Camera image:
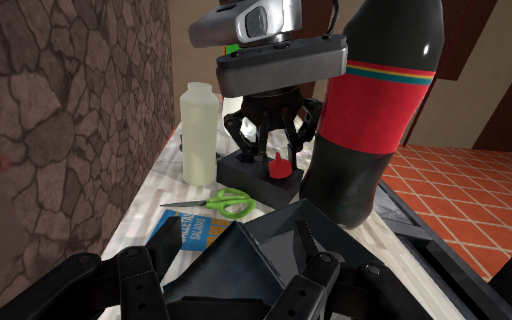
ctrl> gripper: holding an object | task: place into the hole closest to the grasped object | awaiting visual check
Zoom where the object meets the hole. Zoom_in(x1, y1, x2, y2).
zoom_in(240, 130, 340, 230)
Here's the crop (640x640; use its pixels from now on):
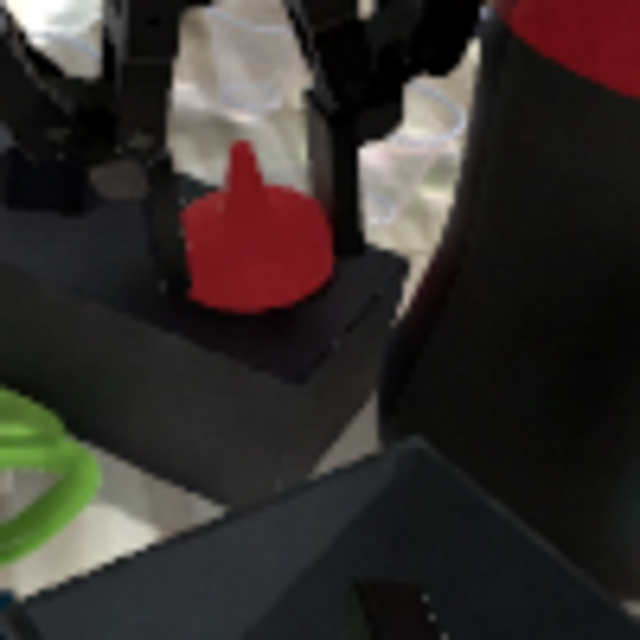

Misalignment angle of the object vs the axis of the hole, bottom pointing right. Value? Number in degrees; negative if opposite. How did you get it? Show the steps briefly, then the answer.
Bottom at (253, 264)
30 mm back along its center line: (241, 160)
If it were straight, that would be at (274, 157)
The difference has a component of 31.5 px left
At about 4.22 px/mm, that's 31.5 / 4.22 = 7.5 mm
Its top leans asin(7.5 / 30) = 14° that way, so its bottom points right
Final answer: 14
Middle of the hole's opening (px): (253, 260)
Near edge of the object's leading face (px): (246, 311)
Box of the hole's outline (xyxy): [170, 218, 336, 305]
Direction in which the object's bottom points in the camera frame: [0.15, 0.85, 0.50]
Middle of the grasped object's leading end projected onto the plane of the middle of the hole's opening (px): (249, 286)
